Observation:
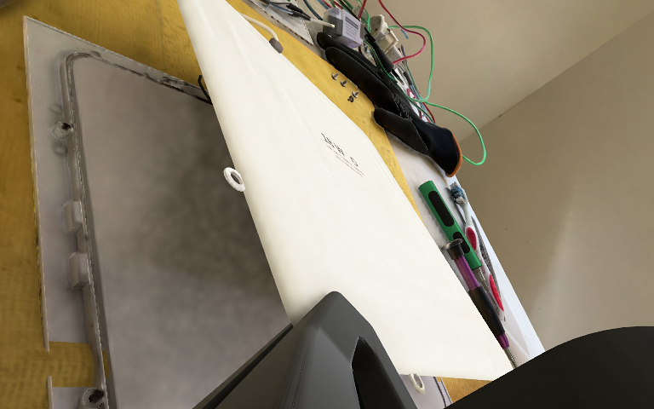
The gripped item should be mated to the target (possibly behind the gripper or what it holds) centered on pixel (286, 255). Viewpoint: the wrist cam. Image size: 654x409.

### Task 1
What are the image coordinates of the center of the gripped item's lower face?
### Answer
x=352, y=182

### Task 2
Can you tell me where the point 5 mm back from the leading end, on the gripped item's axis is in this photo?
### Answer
x=360, y=176

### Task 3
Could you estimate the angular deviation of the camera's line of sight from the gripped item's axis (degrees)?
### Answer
78

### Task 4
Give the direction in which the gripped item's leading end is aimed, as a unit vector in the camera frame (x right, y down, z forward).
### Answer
[-0.76, 0.59, 0.28]

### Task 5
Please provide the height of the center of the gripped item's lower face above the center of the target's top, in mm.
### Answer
45.8

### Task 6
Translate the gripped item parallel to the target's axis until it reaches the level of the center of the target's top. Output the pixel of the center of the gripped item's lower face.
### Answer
x=289, y=229

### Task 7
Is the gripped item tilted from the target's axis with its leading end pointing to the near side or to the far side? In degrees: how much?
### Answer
12° to the near side

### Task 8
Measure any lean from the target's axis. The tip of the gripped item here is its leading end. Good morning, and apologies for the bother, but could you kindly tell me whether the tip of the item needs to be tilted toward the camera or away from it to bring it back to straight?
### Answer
Away

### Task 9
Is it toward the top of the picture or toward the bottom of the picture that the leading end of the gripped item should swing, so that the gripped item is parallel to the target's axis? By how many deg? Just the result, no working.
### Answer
1° up

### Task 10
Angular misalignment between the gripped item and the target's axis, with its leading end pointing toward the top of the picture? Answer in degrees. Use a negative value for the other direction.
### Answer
-1

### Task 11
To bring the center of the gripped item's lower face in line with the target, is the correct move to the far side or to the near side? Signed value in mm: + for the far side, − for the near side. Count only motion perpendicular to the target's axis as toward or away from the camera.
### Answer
-15.2

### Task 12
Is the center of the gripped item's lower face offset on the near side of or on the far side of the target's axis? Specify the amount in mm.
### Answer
15.2 mm to the far side

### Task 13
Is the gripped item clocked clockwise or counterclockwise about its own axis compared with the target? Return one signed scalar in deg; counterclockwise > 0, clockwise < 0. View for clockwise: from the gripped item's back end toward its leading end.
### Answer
-7
